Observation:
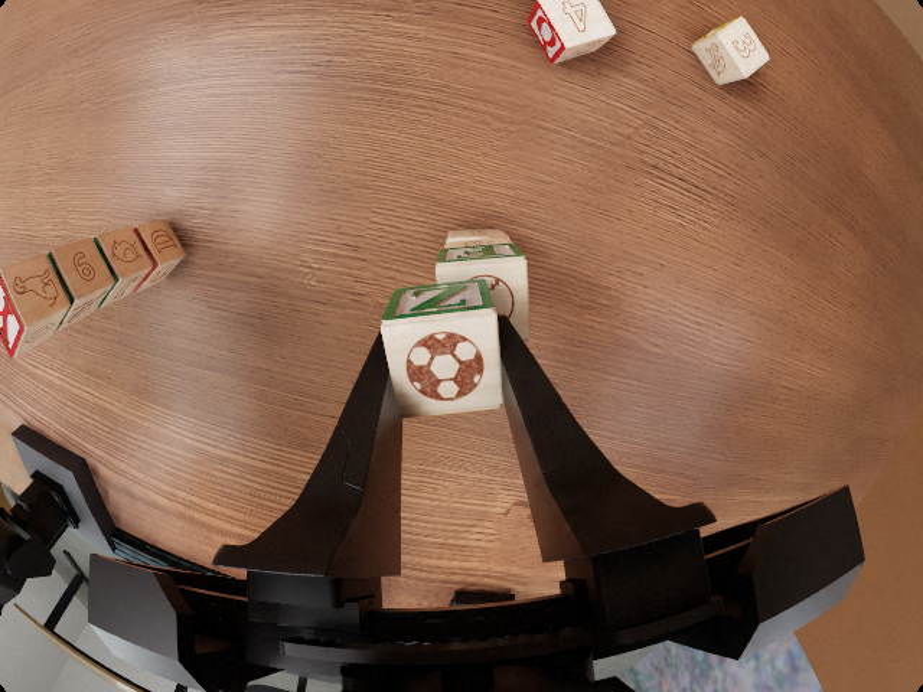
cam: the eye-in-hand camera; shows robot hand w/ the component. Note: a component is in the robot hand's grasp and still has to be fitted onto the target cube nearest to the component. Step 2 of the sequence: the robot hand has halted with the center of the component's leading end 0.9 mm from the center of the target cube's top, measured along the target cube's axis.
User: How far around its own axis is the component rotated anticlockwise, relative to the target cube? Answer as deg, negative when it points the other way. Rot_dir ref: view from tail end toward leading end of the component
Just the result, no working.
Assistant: +1

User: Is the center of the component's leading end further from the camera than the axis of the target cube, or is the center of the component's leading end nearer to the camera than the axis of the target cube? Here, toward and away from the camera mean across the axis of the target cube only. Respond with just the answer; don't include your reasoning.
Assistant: further

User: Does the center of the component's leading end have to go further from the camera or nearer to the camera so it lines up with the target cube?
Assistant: nearer

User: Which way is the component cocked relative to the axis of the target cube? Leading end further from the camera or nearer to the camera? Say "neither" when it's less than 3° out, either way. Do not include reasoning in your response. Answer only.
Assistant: neither
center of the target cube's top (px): (484, 303)
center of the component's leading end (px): (446, 326)
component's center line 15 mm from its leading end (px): (445, 344)
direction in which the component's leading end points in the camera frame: [-0.02, -0.41, 0.91]
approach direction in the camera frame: [-0.02, -0.39, 0.92]
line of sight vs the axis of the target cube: 18°
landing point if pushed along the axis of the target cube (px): (446, 325)
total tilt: 1°
